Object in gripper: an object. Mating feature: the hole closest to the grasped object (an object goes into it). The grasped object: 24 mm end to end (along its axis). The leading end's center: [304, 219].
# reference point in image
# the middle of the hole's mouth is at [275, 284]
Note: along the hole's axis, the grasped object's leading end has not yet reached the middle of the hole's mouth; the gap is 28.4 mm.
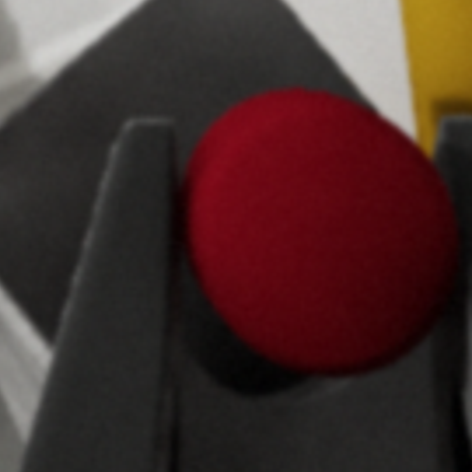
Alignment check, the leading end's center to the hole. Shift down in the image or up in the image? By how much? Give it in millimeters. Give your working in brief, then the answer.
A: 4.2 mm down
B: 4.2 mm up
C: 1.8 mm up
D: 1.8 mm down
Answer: Leading end at [304, 219], hole at [275, 284]
Gap along the axis ≈ 28.4 mm
Pushed straight in, it lands at [232, 232]
Its miss has a component of 52.2 px up in the image
Scale that way ≈ 12.34 px/mm
Offset = 52.2 / 12.34 = 4.2 mm
Final answer: A

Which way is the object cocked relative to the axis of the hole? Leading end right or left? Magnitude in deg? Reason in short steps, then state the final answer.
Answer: Leading end at [304, 219]
20 mm back along its center line: [348, 239]
If it were straight, that would be at [376, 205]
The difference has a component of 27.7 px left
At about 16.67 px/mm, that's 27.7 / 16.67 = 1.7 mm
Its back end leans asin(1.7 / 20) = 5° that way, so its leading end points right
Final answer: right, 5°

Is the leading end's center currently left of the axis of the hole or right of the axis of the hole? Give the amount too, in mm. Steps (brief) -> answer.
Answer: Leading end at [304, 219], hole at [275, 284]
Gap along the axis ≈ 28.4 mm
Pushed straight in, it lands at [232, 232]
Its miss has a component of 42.3 px left
Scale that way ≈ 11.71 px/mm
Offset = 42.3 / 11.71 = 3.6 mm
Final answer: left, 3.6 mm

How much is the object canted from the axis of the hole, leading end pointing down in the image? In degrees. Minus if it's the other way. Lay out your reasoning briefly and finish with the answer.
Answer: Leading end at [304, 219]
20 mm back along its center line: [348, 239]
If it were straight, that would be at [376, 205]
The difference has a component of 33.6 px down in the image
At about 17.65 px/mm, that's 33.6 / 17.65 = 1.9 mm
Its back end leans asin(1.9 / 20) = 5° that way, so its leading end points up in the image
Final answer: -5

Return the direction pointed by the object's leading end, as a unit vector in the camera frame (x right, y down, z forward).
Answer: [-0.07, 0.19, 0.98]

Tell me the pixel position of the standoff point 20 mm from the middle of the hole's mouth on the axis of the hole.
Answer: [329, 283]

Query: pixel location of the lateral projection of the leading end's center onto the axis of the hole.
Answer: [356, 282]
